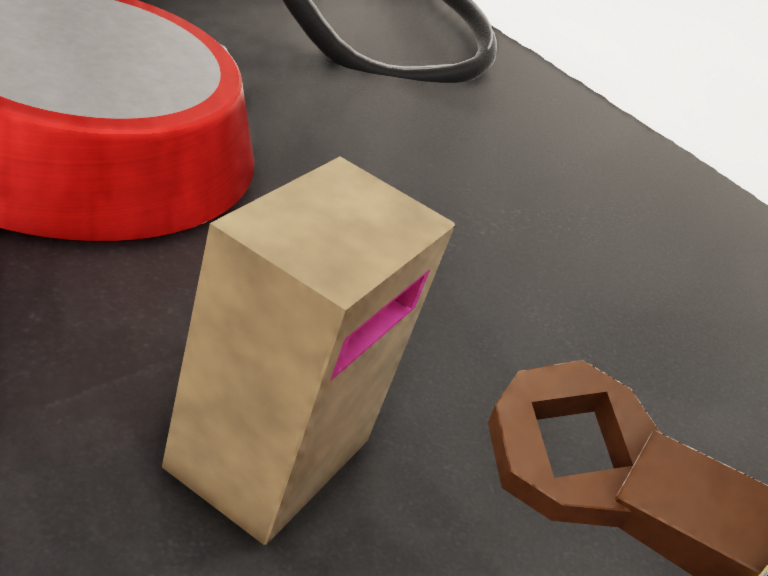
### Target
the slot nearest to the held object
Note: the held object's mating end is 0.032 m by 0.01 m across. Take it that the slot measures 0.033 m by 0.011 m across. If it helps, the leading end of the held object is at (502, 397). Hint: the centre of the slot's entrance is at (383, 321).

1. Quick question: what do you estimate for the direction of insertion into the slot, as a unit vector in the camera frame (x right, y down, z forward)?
[-0.82, -0.51, 0.28]
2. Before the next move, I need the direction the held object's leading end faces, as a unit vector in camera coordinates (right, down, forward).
[-0.82, -0.50, 0.27]
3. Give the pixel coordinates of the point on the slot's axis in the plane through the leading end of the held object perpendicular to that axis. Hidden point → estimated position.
(502, 397)
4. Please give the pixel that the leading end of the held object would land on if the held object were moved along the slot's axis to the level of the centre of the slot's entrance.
(384, 321)
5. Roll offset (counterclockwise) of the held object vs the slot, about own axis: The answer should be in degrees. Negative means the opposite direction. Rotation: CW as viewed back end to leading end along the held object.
22
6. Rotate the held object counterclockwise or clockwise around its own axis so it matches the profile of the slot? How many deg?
22° clockwise
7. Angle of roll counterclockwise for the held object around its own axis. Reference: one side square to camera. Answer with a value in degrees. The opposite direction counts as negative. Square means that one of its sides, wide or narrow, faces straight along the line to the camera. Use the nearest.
-28
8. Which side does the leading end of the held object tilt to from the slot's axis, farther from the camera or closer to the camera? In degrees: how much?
0°
